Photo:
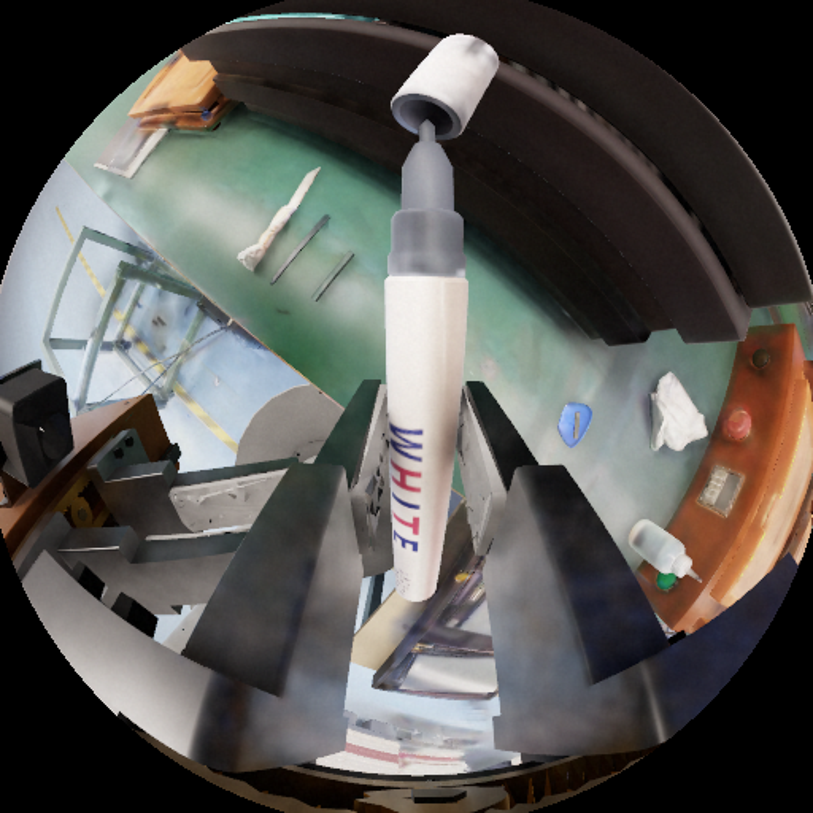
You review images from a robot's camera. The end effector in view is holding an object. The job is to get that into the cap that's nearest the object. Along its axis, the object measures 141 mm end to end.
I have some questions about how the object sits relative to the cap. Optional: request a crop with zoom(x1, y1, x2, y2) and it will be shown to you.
zoom(320, 50, 540, 270)
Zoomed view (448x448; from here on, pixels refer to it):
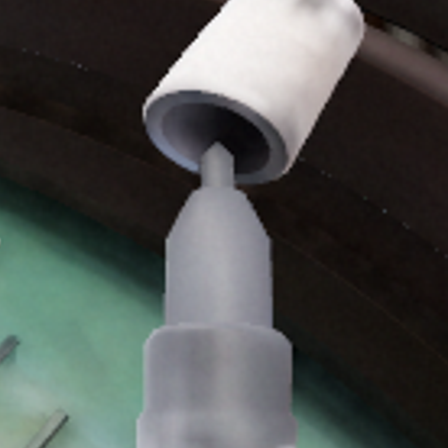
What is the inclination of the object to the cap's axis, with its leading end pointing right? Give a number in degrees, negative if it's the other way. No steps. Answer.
-24.2
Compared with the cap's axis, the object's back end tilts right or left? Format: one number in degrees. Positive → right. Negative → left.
24.2
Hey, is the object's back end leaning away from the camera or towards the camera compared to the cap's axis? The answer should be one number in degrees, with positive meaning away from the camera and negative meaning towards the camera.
5.7
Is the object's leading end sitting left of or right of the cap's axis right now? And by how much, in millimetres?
0.4 mm right
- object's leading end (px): (217, 144)
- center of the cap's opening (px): (215, 139)
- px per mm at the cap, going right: 10.3
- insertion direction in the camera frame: [0.38, -0.89, -0.25]
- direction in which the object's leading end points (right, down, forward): [0.00, -0.89, -0.45]
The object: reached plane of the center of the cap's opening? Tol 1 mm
yes
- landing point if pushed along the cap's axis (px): (218, 142)
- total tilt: 24.8°
